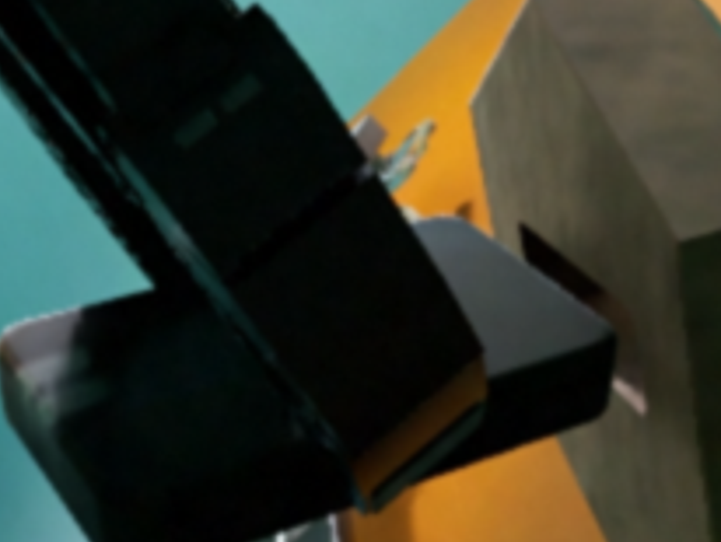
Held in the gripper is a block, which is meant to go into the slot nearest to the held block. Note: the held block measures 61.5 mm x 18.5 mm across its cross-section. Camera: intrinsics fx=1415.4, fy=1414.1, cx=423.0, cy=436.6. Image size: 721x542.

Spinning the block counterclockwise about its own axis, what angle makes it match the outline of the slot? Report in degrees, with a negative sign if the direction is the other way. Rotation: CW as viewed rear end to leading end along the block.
+13.0
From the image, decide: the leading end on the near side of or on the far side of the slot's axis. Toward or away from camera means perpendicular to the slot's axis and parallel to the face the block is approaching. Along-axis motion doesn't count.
near side
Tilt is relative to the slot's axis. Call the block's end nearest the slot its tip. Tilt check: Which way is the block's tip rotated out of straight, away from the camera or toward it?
The tip is rotated 18.3° away from the camera.
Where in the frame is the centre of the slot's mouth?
(576, 310)
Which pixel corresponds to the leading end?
(536, 305)
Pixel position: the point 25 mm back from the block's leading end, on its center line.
(434, 336)
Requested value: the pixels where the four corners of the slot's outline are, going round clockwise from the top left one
(516, 217), (632, 312), (647, 419), (532, 309)
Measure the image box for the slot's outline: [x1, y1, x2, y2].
[516, 217, 647, 419]
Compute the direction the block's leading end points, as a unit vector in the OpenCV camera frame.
[0.84, -0.29, 0.46]
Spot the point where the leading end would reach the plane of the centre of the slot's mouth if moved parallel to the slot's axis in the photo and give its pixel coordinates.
(583, 291)
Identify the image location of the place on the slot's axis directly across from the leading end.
(531, 324)
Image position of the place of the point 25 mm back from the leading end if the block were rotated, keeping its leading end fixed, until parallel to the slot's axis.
(422, 339)
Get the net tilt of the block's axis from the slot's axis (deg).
18.3°
